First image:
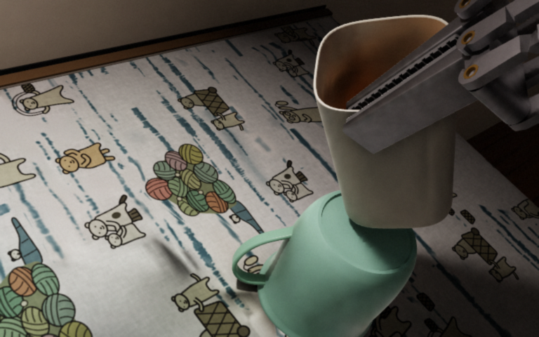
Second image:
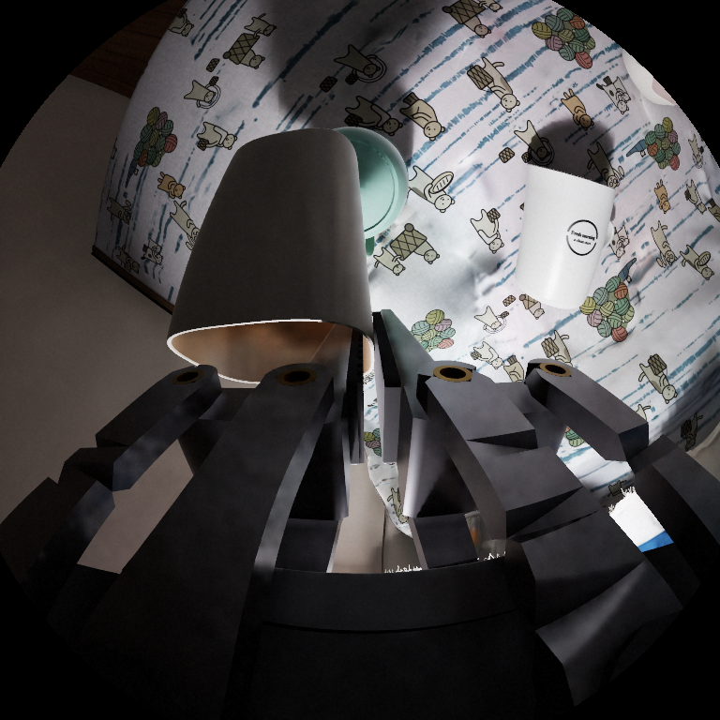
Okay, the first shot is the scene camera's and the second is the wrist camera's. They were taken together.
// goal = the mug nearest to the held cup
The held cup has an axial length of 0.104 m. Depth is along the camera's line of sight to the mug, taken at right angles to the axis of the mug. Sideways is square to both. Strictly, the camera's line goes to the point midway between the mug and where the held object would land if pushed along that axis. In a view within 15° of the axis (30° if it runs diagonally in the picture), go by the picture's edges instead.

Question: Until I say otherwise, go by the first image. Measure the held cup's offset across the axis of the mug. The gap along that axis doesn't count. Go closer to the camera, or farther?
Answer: Closer.
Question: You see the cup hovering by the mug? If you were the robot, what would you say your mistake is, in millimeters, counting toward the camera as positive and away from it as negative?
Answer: -24.4 mm
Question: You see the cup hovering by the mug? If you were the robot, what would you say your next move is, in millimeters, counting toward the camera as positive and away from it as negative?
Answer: +24.4 mm
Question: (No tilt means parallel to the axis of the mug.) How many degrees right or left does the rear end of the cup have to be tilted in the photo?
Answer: 24° right.
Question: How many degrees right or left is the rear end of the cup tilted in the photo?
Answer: 24° left.
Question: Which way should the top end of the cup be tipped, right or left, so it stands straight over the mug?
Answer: It should be tipped right.
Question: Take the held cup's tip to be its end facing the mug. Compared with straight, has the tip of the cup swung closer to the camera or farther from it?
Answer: farther
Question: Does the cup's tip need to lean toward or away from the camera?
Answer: It needs to lean toward the camera.
